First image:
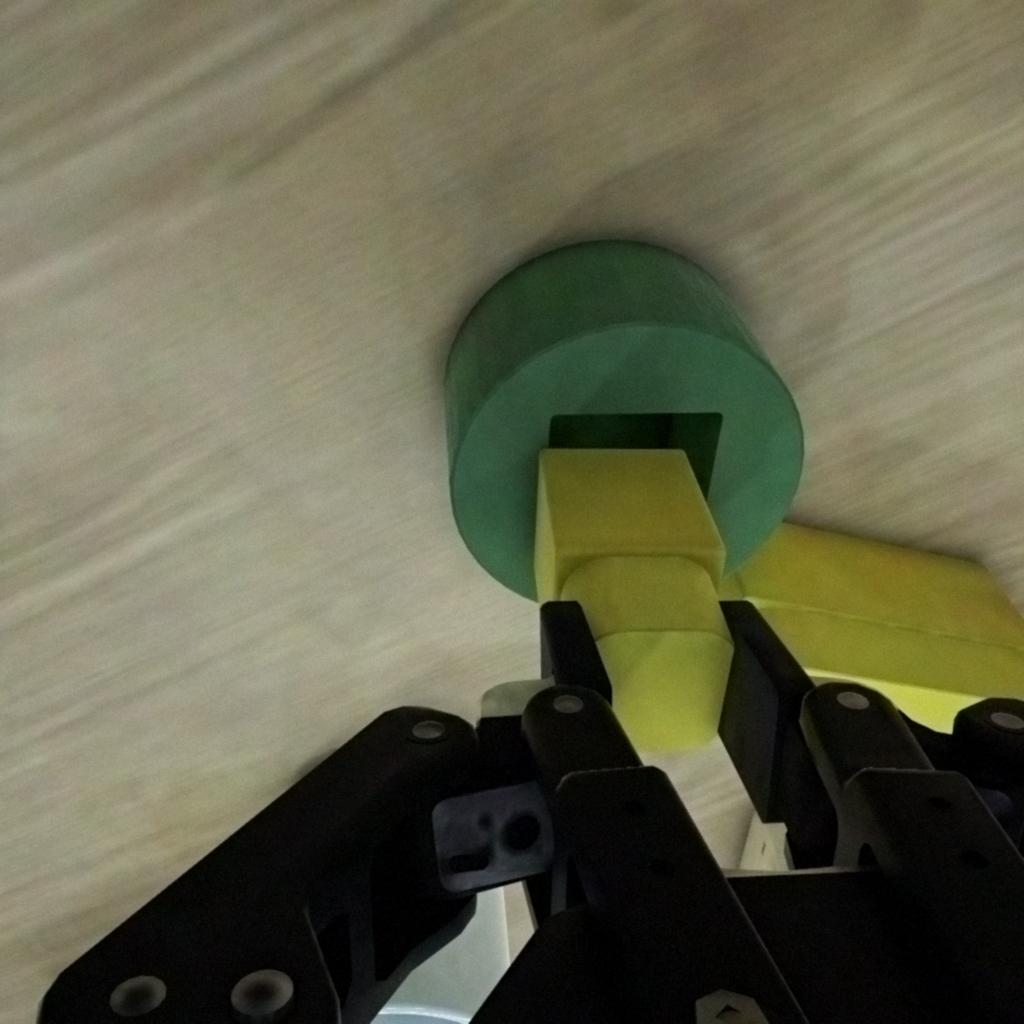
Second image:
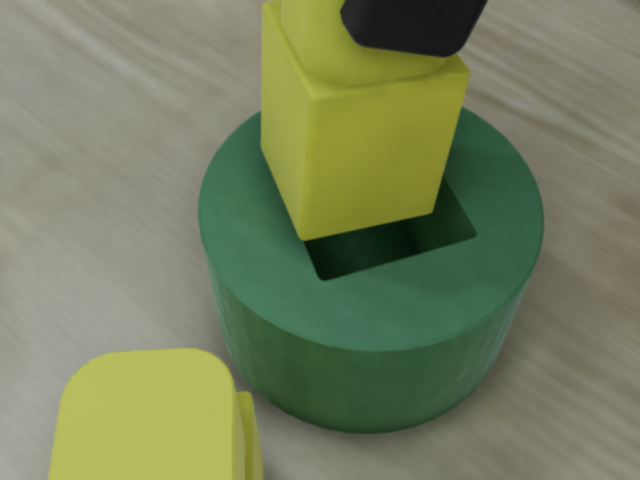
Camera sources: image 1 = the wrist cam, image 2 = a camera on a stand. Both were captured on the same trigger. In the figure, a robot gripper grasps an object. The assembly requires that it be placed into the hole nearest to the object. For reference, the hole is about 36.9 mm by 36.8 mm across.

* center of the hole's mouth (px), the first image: (628, 485)
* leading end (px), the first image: (606, 510)
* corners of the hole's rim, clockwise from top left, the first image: (550, 414), (724, 412), (697, 548), (540, 552)
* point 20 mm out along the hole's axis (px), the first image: (646, 542)
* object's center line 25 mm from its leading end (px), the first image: (623, 577)
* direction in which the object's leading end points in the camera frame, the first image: [-0.05, -0.53, 0.84]
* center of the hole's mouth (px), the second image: (370, 196)
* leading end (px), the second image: (344, 178)
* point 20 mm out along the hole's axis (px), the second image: (375, 134)
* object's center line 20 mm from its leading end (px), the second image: (353, 109)
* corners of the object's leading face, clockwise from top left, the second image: (259, 145), (381, 123), (434, 213), (300, 242)
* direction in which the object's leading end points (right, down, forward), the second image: [-0.07, 0.65, 0.76]
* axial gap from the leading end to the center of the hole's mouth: 2.8 mm
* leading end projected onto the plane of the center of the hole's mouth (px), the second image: (343, 186)
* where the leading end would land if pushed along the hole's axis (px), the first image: (604, 502)
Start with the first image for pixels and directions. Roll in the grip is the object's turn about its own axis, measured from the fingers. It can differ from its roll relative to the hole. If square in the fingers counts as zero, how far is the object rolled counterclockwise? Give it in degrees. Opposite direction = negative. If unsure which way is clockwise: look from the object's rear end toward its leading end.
0
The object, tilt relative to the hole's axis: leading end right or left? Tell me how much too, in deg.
1 degree right
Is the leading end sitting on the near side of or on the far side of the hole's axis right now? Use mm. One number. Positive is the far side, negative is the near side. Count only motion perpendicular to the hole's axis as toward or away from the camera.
2.8
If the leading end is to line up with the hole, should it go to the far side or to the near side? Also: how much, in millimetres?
2.8 mm to the near side
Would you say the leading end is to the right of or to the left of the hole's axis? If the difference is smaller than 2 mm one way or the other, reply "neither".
left
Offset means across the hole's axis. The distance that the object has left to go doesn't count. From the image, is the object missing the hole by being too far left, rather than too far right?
Yes
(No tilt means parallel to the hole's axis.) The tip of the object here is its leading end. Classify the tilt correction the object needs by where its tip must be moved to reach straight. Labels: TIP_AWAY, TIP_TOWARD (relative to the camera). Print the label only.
TIP_TOWARD
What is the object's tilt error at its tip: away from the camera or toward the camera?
The tip is off by 5° away from the camera.
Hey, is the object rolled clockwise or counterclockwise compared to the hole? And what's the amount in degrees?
0 degrees
